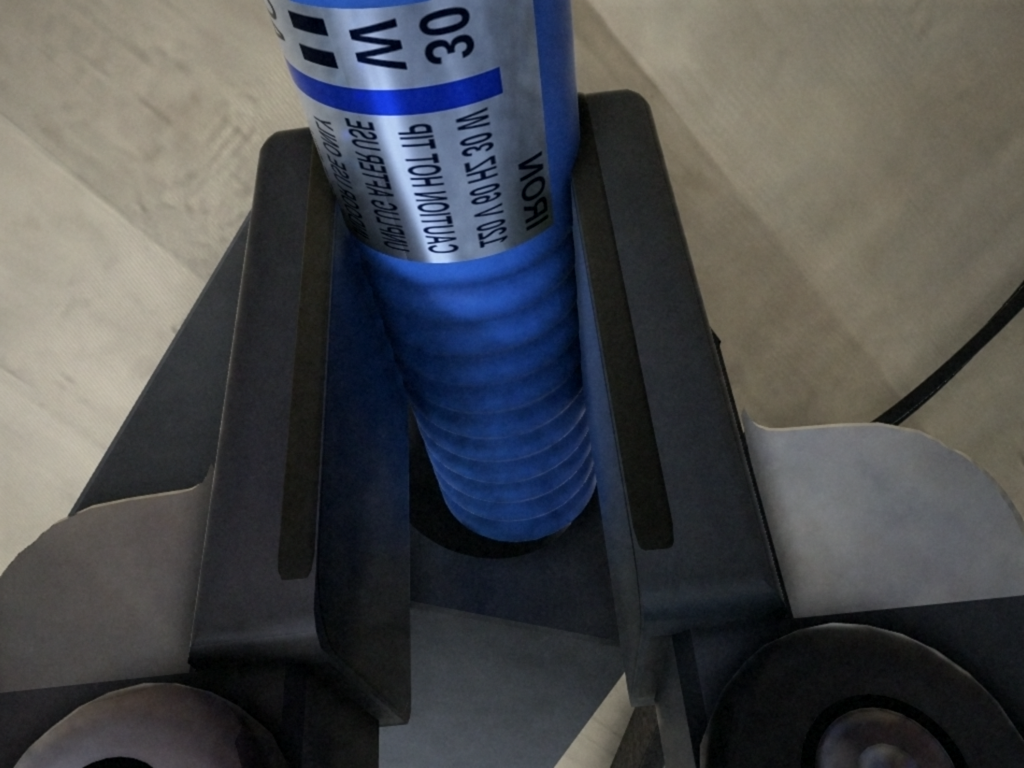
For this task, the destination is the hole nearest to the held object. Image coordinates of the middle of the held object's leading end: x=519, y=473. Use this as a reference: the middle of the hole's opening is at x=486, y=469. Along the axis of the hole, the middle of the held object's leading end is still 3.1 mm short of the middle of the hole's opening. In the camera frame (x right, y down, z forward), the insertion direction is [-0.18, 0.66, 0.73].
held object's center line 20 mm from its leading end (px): x=493, y=347
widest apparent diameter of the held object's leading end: 157 px
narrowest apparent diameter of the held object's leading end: 132 px
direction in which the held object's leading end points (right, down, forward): [0.12, 0.63, 0.77]
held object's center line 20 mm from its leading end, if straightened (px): x=562, y=340
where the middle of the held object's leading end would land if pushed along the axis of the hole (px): x=513, y=489
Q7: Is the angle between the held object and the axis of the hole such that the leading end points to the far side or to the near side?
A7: far side
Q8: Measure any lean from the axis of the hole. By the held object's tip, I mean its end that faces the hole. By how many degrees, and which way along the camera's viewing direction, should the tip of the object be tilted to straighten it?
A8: 7° toward the camera
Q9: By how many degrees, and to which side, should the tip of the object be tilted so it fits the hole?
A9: 16° to the left
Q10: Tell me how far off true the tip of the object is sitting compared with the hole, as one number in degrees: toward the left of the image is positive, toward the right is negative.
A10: -16°
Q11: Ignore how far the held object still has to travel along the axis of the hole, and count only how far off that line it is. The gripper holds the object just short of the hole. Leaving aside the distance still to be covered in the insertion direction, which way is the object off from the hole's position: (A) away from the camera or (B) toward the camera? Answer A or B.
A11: B
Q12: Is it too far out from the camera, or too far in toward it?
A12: Too far in toward the camera, 1 mm.
